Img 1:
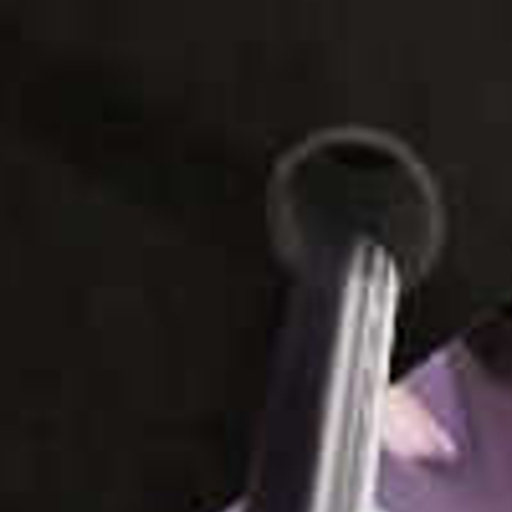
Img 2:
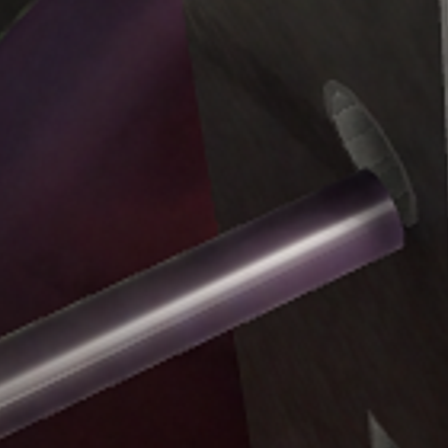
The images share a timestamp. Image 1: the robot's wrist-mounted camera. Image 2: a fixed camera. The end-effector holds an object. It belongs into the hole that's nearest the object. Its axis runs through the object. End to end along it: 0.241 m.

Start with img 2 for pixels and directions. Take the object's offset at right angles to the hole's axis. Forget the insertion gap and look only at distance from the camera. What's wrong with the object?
Too far from the camera.
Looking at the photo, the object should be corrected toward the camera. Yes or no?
Yes
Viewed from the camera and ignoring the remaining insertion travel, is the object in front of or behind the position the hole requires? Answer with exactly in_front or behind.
behind
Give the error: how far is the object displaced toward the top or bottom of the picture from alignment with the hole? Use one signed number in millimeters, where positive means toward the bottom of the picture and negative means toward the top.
+4.7 mm
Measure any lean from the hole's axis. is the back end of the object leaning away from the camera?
no
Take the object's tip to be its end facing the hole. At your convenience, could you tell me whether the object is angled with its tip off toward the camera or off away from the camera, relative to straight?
Away
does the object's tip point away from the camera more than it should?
yes
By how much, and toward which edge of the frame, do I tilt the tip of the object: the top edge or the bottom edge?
3° toward the top edge
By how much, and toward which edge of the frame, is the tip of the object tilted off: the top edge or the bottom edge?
3° toward the bottom edge
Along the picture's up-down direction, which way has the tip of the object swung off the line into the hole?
Downward
